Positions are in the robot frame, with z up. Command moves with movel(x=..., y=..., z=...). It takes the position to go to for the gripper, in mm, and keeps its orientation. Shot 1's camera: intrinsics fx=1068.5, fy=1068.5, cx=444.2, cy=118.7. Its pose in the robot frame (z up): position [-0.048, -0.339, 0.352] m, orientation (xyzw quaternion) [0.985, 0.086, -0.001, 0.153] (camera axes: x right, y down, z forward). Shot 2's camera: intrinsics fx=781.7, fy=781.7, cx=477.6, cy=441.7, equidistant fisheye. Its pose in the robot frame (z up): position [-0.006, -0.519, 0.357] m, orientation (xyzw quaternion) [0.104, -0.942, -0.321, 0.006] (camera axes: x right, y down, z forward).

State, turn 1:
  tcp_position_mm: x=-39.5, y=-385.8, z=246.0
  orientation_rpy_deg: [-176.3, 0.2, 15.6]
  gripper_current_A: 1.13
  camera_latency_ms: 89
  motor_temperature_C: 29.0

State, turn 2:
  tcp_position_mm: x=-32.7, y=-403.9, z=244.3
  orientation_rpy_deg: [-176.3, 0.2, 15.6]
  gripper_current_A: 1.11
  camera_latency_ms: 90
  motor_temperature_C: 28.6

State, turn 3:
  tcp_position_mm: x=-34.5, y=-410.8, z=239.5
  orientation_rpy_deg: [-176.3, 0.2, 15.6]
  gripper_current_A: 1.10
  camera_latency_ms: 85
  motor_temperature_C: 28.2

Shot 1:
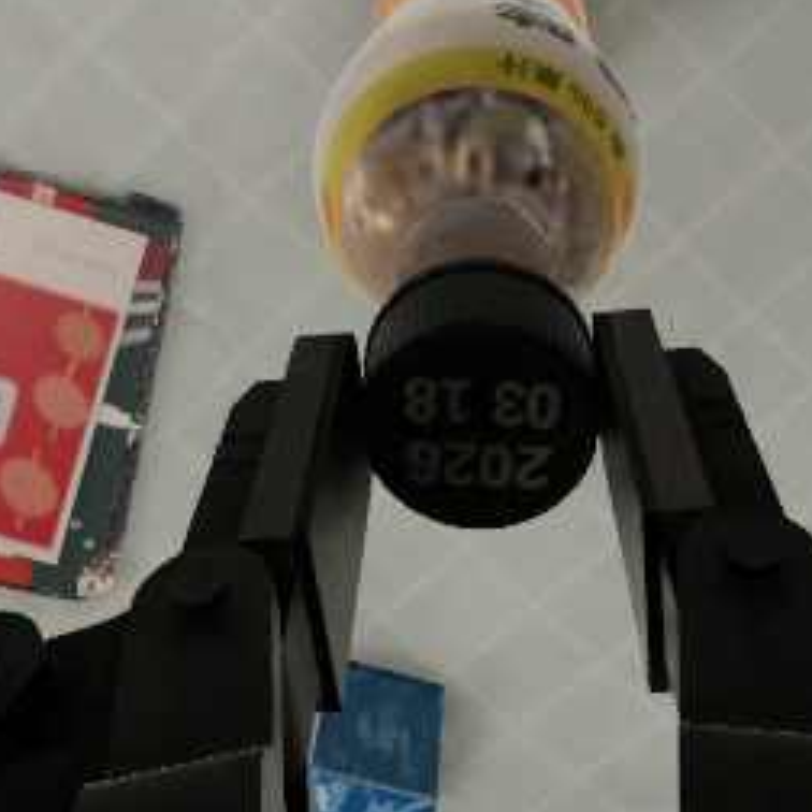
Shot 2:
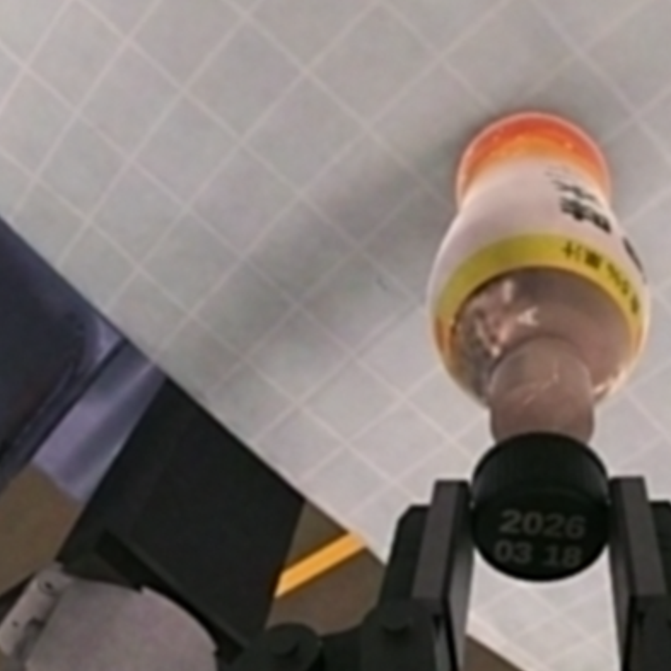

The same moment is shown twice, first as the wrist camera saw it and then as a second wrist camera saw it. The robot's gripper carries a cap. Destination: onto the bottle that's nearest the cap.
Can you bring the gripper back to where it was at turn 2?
movel(x=-32.7, y=-403.9, z=244.3)
